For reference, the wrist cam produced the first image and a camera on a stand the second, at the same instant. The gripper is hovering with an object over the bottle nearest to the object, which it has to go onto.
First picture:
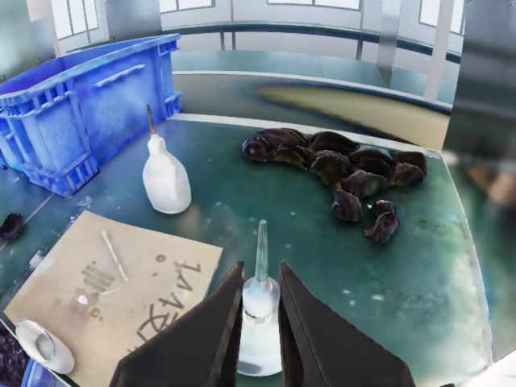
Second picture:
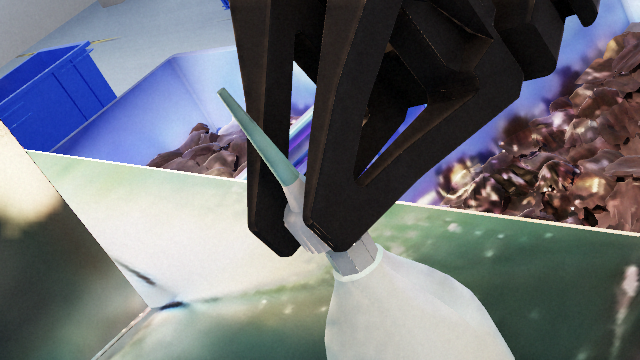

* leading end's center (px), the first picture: (260, 302)
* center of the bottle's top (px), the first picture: (256, 306)
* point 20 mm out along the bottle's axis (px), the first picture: (255, 284)
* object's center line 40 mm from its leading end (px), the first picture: (262, 237)
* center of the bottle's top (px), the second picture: (343, 237)
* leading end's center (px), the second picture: (330, 230)
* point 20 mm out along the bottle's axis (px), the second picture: (304, 176)
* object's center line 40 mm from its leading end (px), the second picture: (238, 112)
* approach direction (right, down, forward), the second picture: [0.47, 0.77, 0.44]
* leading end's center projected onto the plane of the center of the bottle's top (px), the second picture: (336, 239)
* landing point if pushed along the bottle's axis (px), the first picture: (260, 305)
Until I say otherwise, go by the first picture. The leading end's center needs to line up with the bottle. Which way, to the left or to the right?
left
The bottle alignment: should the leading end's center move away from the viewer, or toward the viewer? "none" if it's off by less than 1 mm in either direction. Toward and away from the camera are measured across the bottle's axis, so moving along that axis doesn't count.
none
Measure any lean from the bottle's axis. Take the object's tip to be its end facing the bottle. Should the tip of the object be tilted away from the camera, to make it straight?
Yes
